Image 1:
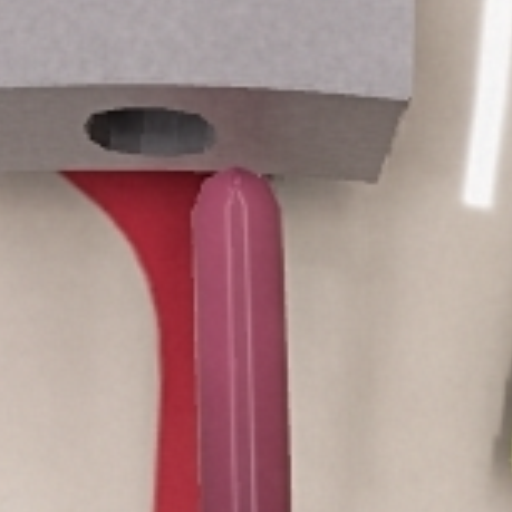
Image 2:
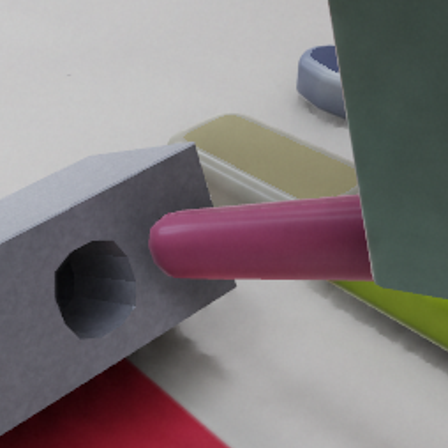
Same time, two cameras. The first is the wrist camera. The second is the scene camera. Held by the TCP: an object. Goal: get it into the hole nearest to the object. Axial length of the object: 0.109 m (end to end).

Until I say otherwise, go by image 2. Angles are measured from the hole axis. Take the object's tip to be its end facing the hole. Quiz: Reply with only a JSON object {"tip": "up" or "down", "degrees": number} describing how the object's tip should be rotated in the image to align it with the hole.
{"tip": "up", "degrees": 4}

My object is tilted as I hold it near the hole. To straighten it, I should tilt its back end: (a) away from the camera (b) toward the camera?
b

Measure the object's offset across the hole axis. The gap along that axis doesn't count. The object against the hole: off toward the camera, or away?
away

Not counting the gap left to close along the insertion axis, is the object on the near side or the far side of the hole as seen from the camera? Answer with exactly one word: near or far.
far

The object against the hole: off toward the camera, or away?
away

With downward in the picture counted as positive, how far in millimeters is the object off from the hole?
-8.0 mm
